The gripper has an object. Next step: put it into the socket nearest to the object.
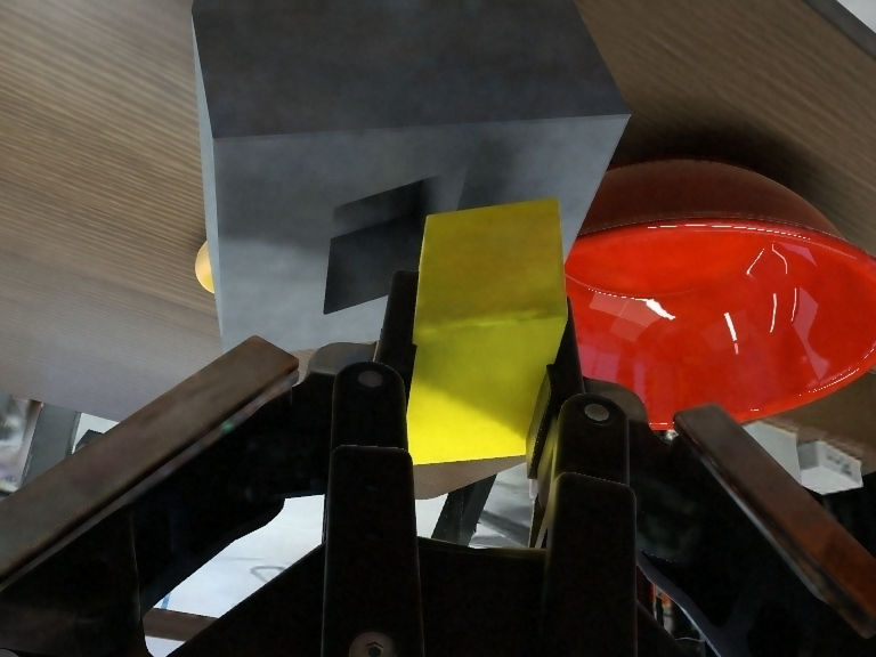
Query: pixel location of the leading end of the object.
(477, 276)
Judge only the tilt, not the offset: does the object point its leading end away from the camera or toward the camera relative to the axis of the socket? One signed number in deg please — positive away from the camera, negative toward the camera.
19
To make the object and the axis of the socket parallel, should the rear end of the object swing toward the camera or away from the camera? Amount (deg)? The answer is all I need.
19° away
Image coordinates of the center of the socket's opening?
(390, 246)
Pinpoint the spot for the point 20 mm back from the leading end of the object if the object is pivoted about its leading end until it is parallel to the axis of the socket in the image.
(503, 350)
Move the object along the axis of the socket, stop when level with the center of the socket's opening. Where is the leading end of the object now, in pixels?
(460, 227)
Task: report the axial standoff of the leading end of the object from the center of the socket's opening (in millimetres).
15
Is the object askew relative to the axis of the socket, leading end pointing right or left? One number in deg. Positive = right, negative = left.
15
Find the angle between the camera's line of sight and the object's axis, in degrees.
39
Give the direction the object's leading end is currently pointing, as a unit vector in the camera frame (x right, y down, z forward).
[0.07, -0.67, 0.74]
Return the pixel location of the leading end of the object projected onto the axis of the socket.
(404, 297)
